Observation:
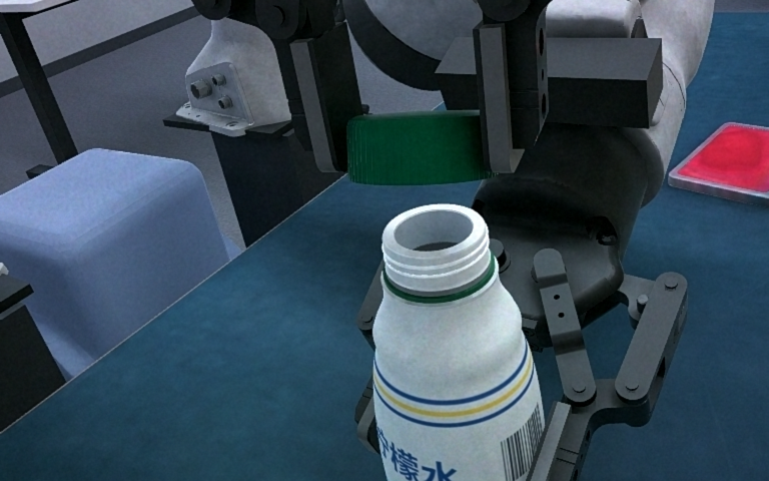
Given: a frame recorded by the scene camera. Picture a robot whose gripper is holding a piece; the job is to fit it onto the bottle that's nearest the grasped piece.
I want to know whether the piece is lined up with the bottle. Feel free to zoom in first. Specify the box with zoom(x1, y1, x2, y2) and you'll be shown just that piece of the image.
zoom(220, 40, 560, 380)
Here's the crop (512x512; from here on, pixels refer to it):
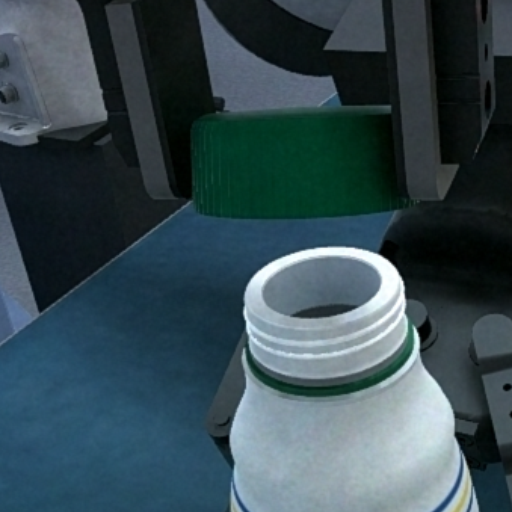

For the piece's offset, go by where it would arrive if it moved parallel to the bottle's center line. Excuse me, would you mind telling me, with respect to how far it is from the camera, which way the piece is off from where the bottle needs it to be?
Too near the camera

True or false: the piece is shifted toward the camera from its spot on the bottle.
True

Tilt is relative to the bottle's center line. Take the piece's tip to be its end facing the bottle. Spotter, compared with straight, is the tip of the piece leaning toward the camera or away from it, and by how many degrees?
Toward the camera, 20°

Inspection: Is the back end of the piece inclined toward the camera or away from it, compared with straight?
The back end is inclined 20° away from the camera.

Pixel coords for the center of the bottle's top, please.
(321, 285)

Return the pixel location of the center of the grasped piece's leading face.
(306, 204)

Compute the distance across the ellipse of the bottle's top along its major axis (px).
157

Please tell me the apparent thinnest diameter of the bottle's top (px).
80

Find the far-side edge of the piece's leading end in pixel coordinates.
(301, 193)

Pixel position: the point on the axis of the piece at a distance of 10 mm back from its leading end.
(304, 150)

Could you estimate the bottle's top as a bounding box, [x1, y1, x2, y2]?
[244, 245, 400, 329]

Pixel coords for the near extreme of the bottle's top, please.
(327, 328)

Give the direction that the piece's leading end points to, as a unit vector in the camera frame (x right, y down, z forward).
[0.05, 0.98, 0.20]

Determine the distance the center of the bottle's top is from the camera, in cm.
22.5 cm

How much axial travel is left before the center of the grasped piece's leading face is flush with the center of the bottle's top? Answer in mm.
29.4 mm

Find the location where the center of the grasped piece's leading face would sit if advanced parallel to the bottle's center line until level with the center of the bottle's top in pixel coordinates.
(324, 335)
